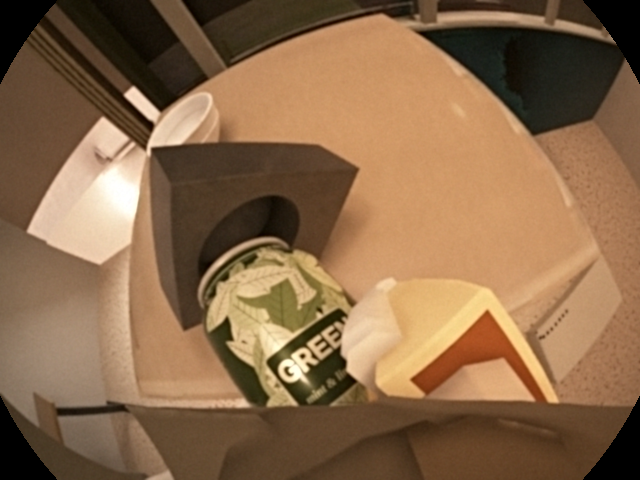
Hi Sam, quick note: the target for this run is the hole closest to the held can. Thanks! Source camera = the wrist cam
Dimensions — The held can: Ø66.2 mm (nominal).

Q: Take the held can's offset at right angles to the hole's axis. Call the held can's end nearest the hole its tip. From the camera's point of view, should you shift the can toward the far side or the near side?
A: The far side
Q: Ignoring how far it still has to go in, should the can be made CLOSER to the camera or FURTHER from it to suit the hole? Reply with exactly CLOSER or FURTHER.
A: FURTHER
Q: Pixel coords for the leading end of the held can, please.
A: (246, 278)
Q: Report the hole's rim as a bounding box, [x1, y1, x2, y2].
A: [197, 195, 299, 293]
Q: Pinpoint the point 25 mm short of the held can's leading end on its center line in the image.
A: (273, 315)
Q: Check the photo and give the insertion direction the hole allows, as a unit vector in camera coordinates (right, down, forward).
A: [-0.68, -0.59, 0.43]
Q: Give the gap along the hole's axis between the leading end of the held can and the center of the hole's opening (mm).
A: 13.8
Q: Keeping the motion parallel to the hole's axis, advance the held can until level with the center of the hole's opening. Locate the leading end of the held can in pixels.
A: (232, 261)
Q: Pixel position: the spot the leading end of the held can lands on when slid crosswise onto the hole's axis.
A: (267, 264)
